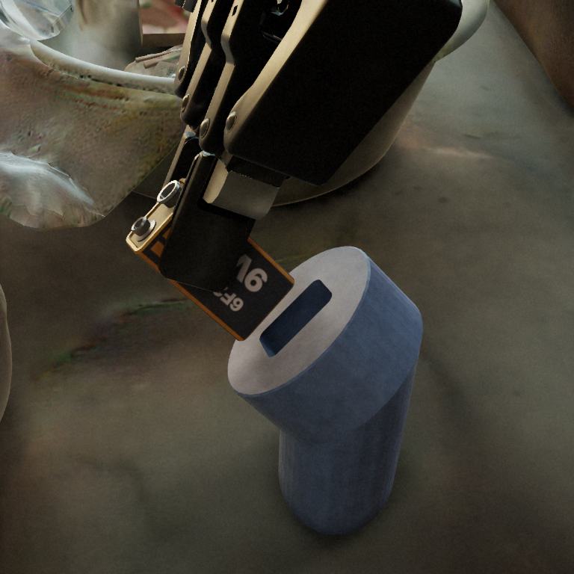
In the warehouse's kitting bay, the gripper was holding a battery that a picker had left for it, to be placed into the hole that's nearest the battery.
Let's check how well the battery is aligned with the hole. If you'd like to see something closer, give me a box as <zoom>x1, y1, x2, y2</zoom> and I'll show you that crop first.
<zoom>80, 190, 370, 480</zoom>
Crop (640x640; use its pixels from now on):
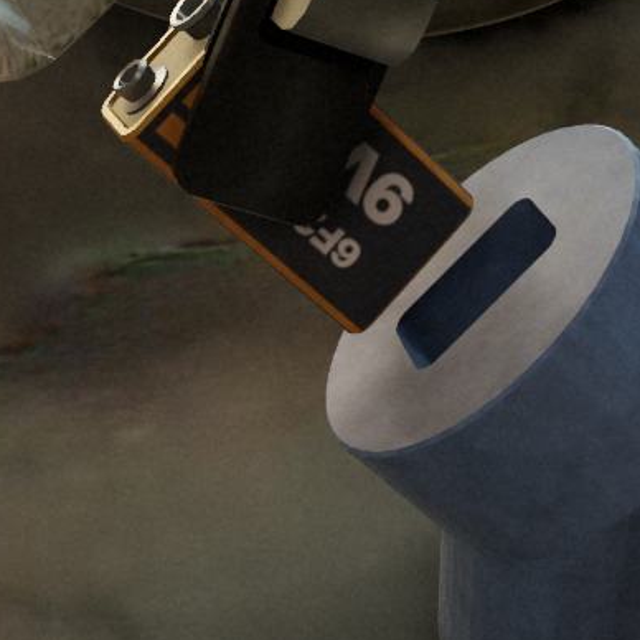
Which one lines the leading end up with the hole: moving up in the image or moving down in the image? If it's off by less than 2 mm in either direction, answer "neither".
Up
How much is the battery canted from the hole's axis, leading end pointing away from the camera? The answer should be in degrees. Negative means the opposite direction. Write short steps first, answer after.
Leading end at [398, 253]
30 mm back along its center line: [254, 124]
If it were straight, that would be at [249, 117]
The difference has a component of 6.8 px closer to the camera
At about 2.15 px/mm, that's 6.8 / 2.15 = 3.2 mm
Its rear end leans asin(3.2 / 30) = 6° that way, so its leading end points farther from the camera
Final answer: 6
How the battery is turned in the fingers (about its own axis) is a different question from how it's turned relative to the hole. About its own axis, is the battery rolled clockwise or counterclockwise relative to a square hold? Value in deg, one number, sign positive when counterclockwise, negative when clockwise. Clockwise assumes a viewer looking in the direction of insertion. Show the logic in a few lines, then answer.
Across its leading end, its midline runs from [337, 321] to [459, 186]
Square in the fingers, that would run from [334, 315] to [463, 191]
So it's rolled about 8° counterclockwise
Final answer: 8
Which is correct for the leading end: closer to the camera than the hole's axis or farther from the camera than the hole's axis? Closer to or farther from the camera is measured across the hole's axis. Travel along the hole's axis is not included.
Farther
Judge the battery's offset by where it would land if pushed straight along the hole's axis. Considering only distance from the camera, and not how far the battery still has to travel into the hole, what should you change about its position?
Move it closer to the camera
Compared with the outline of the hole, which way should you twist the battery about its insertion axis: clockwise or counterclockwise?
Twist it clockwise.
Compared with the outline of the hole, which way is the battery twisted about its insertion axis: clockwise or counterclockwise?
It's twisted counterclockwise.
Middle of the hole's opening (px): [473, 281]
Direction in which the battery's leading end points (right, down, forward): [0.63, 0.60, 0.50]
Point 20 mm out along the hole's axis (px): [378, 193]
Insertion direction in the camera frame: [0.67, 0.63, 0.40]
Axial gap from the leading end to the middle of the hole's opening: 9.4 mm
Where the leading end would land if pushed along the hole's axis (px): [442, 293]
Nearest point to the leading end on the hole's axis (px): [429, 240]
